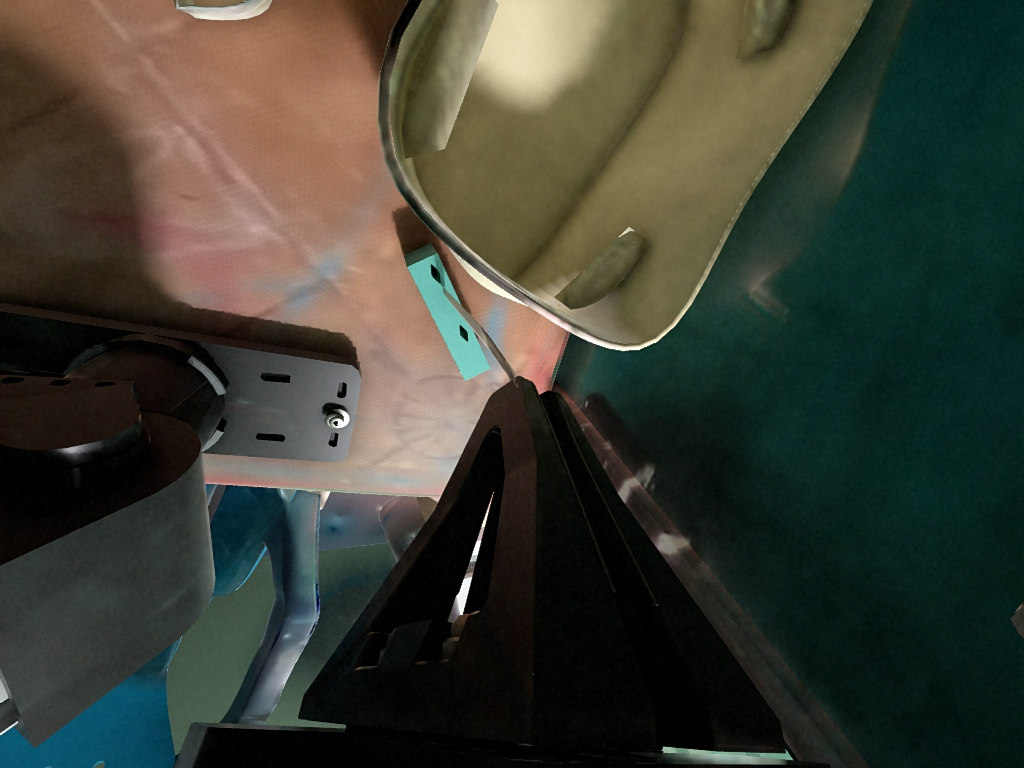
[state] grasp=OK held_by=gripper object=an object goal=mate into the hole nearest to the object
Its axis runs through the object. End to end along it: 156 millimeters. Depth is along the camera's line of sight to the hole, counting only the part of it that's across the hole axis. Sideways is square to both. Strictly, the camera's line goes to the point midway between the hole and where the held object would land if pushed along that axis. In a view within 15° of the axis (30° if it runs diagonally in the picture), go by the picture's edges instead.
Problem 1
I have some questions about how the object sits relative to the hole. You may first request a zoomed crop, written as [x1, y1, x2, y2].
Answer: [390, 240, 490, 340]
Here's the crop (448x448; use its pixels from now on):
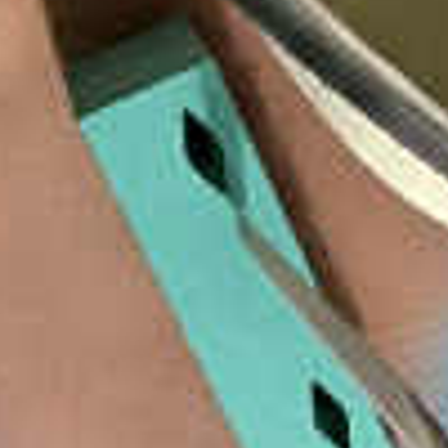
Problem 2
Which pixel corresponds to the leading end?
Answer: [246, 234]
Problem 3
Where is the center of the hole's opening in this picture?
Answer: [204, 153]
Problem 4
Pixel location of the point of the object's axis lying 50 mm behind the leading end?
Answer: [320, 330]
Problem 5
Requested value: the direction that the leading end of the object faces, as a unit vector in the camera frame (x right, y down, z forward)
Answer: [-0.28, -0.37, 0.89]
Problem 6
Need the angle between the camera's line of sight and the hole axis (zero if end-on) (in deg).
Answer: 14°
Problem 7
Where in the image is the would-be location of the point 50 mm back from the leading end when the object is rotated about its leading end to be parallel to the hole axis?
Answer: [317, 366]
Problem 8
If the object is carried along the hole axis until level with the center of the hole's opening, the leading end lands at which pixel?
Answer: [241, 225]
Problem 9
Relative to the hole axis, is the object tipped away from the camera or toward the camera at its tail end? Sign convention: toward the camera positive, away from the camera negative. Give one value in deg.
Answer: 3
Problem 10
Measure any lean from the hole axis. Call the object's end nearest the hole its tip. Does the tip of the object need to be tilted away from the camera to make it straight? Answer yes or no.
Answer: no
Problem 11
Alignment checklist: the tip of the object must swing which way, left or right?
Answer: right
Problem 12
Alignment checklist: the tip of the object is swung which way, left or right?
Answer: left
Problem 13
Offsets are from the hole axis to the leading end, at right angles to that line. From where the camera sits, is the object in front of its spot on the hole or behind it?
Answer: behind
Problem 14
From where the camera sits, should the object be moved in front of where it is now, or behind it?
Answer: in front
